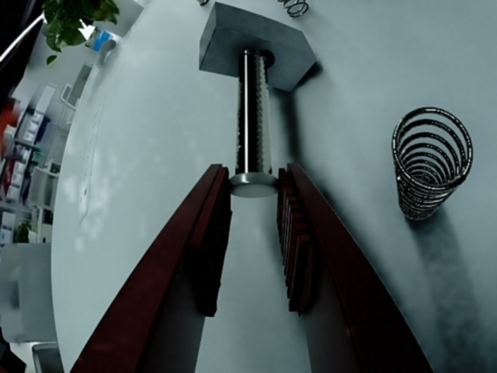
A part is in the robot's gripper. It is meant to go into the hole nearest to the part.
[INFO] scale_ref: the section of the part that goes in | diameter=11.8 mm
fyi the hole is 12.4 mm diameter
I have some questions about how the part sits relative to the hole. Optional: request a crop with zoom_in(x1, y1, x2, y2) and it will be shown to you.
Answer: zoom_in(180, 10, 320, 150)
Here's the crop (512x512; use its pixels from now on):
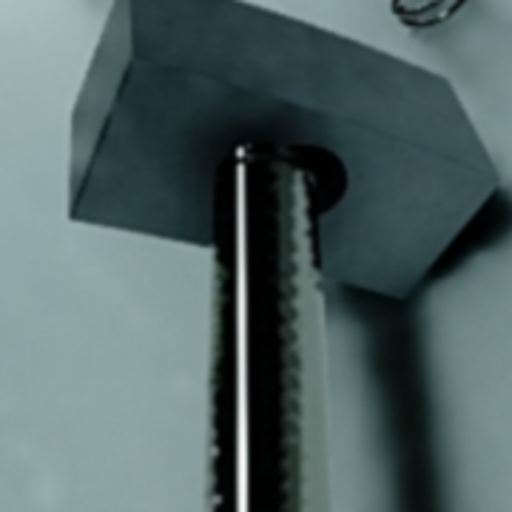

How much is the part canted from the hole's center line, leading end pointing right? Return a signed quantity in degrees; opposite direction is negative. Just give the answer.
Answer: 7.7

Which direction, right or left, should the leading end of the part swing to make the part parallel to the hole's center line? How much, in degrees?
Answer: 7.7 degrees left

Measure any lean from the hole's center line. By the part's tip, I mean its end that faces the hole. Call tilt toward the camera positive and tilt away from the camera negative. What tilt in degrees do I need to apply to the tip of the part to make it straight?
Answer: -2.2°

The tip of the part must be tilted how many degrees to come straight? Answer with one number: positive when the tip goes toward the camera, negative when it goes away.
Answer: -2.2°

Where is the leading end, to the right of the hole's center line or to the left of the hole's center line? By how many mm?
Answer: 3.8 mm left

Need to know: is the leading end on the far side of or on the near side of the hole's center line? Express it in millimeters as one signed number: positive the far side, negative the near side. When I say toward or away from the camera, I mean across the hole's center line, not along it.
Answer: -4.0

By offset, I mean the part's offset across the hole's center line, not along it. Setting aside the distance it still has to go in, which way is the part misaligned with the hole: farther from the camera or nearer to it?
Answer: Nearer
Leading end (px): (264, 178)
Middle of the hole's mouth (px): (298, 184)
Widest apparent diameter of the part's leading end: 100 px
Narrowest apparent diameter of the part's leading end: 72 px
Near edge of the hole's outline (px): (289, 146)
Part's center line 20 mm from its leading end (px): (266, 301)
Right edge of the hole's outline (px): (347, 174)
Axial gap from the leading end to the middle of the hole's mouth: 2.5 mm
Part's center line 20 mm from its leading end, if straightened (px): (290, 291)
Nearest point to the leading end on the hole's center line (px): (301, 196)
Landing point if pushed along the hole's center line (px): (261, 166)
